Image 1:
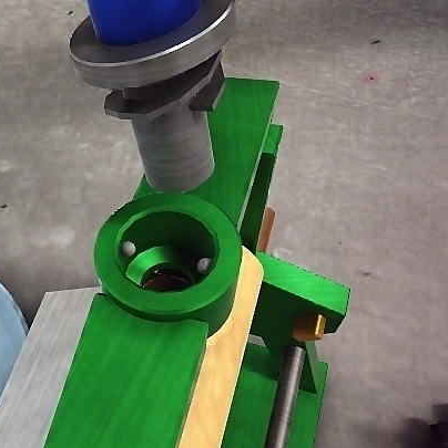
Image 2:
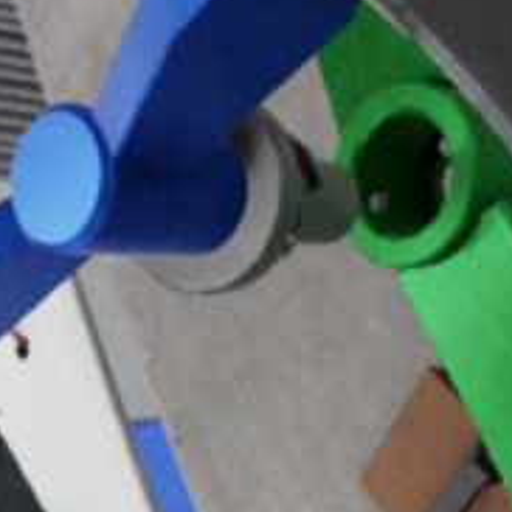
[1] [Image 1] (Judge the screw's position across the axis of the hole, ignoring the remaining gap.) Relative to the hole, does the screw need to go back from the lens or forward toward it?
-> Forward toward the lens, 4.8 mm.
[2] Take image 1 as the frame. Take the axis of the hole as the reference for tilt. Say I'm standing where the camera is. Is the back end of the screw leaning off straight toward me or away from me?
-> Away
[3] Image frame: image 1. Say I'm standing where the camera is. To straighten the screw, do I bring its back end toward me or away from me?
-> Toward
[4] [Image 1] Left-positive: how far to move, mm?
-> 3.5 mm
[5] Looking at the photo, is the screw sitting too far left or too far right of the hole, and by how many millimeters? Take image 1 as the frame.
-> Too far right, 3.5 mm
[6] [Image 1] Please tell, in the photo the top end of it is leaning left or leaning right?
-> left
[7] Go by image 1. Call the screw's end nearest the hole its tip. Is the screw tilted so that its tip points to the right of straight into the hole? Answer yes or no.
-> yes
